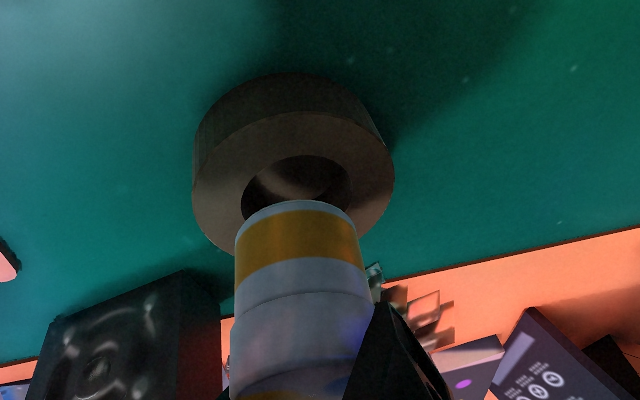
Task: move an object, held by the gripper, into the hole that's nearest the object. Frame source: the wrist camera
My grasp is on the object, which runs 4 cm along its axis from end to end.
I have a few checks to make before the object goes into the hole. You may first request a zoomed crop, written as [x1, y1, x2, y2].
[120, 40, 480, 400]
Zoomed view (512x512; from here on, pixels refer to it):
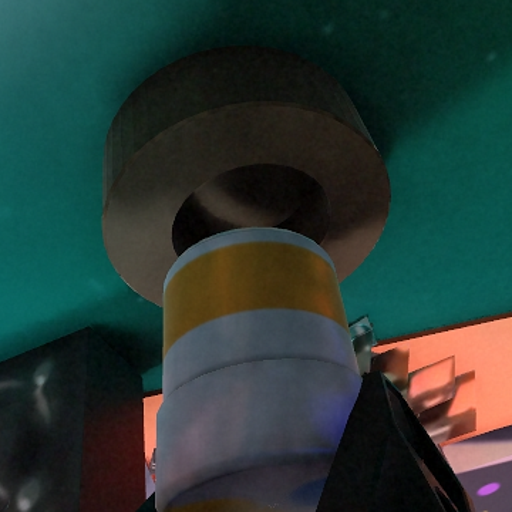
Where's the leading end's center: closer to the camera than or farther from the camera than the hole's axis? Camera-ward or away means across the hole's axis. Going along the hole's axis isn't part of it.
closer
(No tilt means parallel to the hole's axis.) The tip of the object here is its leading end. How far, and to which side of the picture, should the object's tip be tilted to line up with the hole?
6° to the left
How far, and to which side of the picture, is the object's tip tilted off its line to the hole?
6° to the right
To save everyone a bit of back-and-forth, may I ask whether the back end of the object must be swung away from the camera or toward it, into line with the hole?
Toward
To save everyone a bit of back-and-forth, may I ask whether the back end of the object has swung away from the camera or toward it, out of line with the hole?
Away
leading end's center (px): (249, 281)
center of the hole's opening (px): (252, 228)
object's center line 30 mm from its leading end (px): (265, 441)
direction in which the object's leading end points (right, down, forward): [-0.11, -0.74, 0.66]
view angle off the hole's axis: 44 degrees
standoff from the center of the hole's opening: 14.8 mm
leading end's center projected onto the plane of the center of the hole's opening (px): (237, 226)
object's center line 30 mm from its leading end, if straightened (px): (282, 430)
